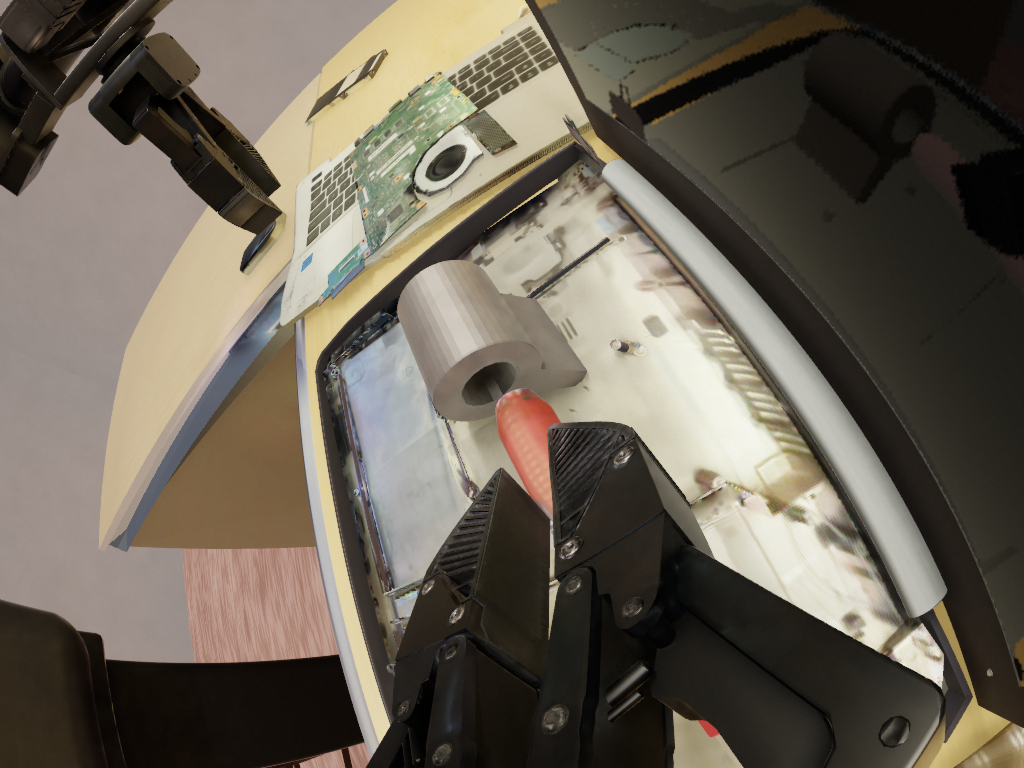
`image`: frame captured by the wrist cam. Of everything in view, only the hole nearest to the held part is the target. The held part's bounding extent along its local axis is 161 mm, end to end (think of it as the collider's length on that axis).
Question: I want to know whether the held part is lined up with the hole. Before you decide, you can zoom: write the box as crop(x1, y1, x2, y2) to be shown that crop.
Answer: crop(410, 320, 600, 510)
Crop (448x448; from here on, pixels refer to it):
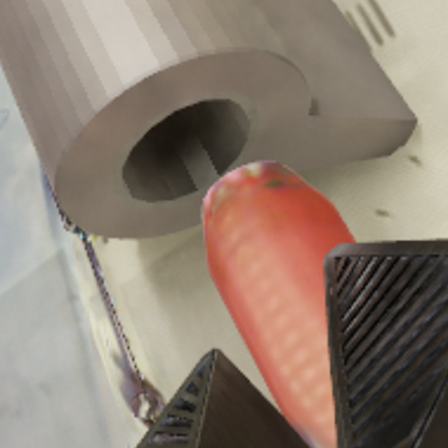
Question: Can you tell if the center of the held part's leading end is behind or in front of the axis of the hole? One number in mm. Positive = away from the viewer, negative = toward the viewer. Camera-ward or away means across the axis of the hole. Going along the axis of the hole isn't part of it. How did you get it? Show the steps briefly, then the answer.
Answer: Leading end at (236, 184), hole at (187, 152)
Gap along the axis ≈ 11.0 mm
Pushed straight in, it lands at (209, 136)
Its miss has a component of 4.4 px toward the viewer
Scale that way ≈ 3.37 px/mm
Offset = 4.4 / 3.37 = 1.3 mm
Answer: -1.3
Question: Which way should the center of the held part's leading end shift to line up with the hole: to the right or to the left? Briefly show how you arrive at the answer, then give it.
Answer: Leading end at (236, 184), hole at (187, 152)
Gap along the axis ≈ 11.0 mm
Pushed straight in, it lands at (209, 136)
Its miss has a component of 27.1 px to the right
Scale that way ≈ 5.96 px/mm
Offset = 27.1 / 5.96 = 4.5 mm
Answer: left
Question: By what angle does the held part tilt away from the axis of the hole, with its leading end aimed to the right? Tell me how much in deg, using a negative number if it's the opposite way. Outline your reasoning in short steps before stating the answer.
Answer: Leading end at (236, 184)
20 mm back along its center line: (294, 284)
If it were straight, that would be at (291, 282)
The difference has a component of 2.1 px to the right
At about 6.54 px/mm, that's 2.1 / 6.54 = 0.3 mm
Its tail end leans asin(0.3 / 20) = 1° that way, so its leading end points to the left
Answer: -1
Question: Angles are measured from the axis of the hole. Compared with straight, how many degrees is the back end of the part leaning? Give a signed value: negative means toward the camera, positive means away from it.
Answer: +4°
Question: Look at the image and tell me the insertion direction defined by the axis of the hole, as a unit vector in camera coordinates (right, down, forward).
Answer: [-0.42, -0.73, 0.55]
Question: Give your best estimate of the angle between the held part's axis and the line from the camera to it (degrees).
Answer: 63 degrees
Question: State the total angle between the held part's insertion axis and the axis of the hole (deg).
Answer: 4 degrees
